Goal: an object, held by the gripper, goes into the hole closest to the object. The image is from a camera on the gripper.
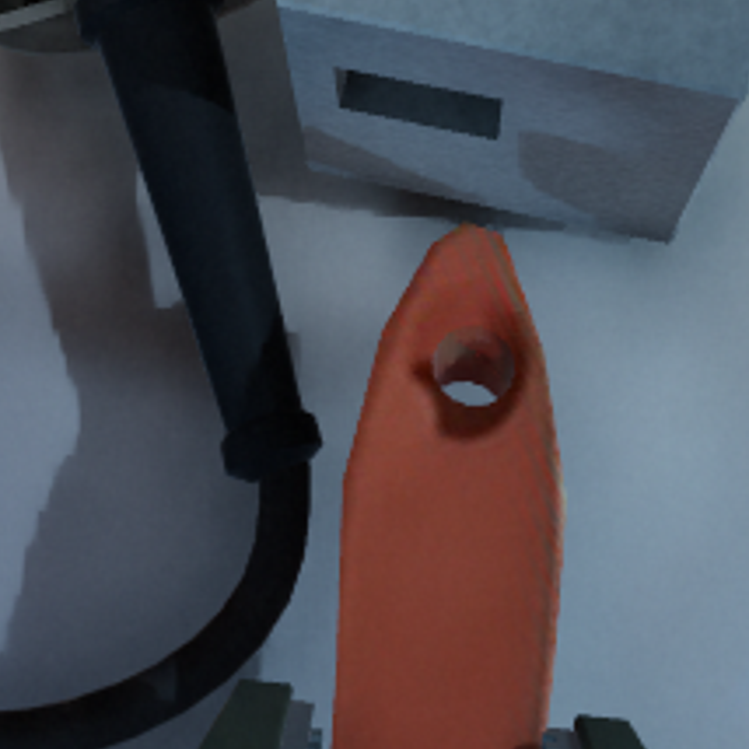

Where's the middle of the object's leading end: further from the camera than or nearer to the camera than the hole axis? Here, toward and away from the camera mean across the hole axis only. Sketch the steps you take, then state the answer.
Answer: Leading end at [473, 252], hole at [418, 104]
Gap along the axis ≈ 14.7 mm
Pushed straight in, it lands at [501, 116]
Its miss has a component of 5.7 px nearer to the camera
Scale that way ≈ 2.9 px/mm
Offset = 5.7 / 2.9 = 2.0 mm
Final answer: Nearer
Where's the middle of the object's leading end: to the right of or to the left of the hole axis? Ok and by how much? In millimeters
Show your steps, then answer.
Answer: Leading end at [473, 252], hole at [418, 104]
Gap along the axis ≈ 14.7 mm
Pushed straight in, it lands at [501, 116]
Its miss has a component of 84.0 px to the right
Scale that way ≈ 9.61 px/mm
Offset = 84.0 / 9.61 = 8.7 mm
Final answer: 8.7 mm right
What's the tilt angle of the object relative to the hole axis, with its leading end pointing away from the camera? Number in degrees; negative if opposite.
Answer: 15
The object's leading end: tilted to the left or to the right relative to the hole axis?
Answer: Left
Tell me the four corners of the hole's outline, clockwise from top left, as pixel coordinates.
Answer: [333, 65], [503, 99], [498, 140], [338, 108]
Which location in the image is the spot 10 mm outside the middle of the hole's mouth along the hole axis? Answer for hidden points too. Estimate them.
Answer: [397, 195]
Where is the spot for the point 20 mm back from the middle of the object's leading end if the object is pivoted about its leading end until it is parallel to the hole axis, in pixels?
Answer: [432, 451]
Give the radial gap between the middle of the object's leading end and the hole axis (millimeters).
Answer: 9.0
